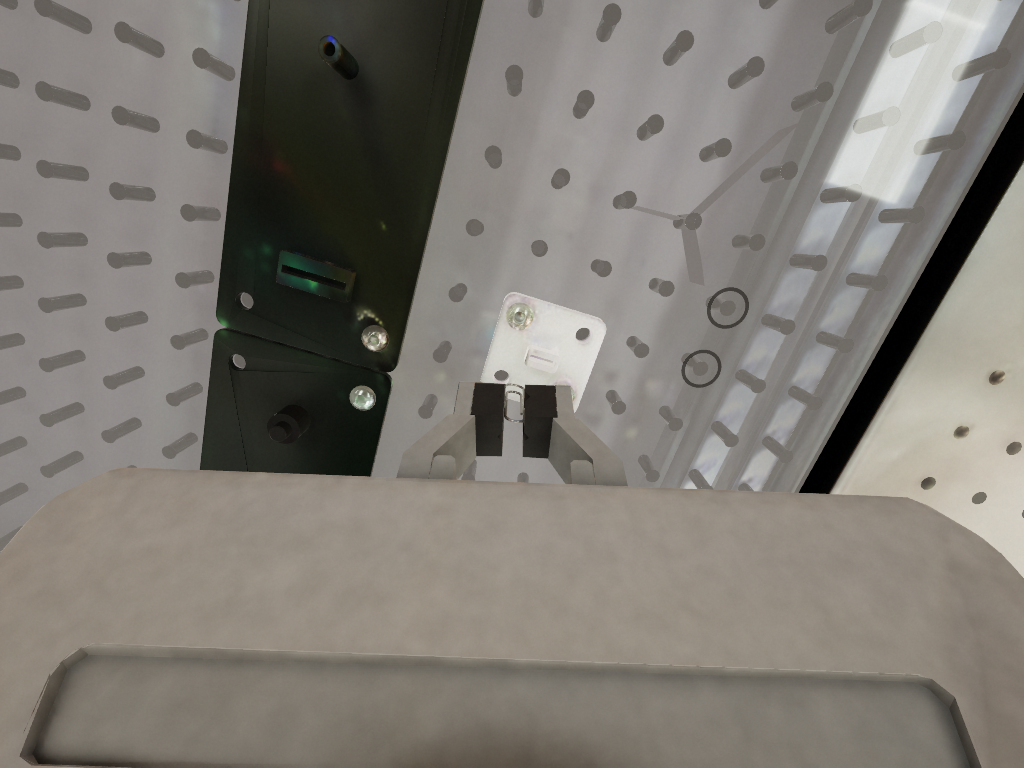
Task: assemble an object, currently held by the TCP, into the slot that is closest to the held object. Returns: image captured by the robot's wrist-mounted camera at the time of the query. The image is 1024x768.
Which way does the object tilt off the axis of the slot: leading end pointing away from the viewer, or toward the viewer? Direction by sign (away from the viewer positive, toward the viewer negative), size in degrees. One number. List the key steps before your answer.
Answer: If it were straight, the object would be seen about 18° from end-on
It's seen about 18° from end-on
Its back end leans 18 - 18 = 0°
Final answer: 0
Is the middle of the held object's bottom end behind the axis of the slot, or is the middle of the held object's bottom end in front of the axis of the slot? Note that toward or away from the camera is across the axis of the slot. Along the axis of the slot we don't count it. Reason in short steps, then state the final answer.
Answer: Leading end at [514, 384], slot at [542, 361]
Gap along the axis ≈ 4.9 mm
Pushed straight in, it lands at [514, 380]
Its miss has a component of 16.9 px away from the viewer
Scale that way ≈ 2.58 px/mm
Offset = 16.9 / 2.58 = 6.6 mm
Final answer: Behind
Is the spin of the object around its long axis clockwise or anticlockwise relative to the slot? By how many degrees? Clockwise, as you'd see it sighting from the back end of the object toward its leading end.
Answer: 7 degrees anticlockwise
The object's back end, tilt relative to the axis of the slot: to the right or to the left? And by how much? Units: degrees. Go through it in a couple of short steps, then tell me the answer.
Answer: Leading end at [514, 384]
30 mm back along its center line: [513, 415]
If it were straight, that would be at [513, 415]
The difference has a component of 0.3 px to the left
At about 3.29 px/mm, that's 0.3 / 3.29 = 0.1 mm
Its back end leans asin(0.1 / 30) = 0° that way
Final answer: 0 degrees
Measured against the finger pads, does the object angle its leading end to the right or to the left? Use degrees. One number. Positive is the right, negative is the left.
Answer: 0
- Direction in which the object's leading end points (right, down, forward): [0.01, -0.31, 0.95]
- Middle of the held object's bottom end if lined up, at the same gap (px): [543, 364]
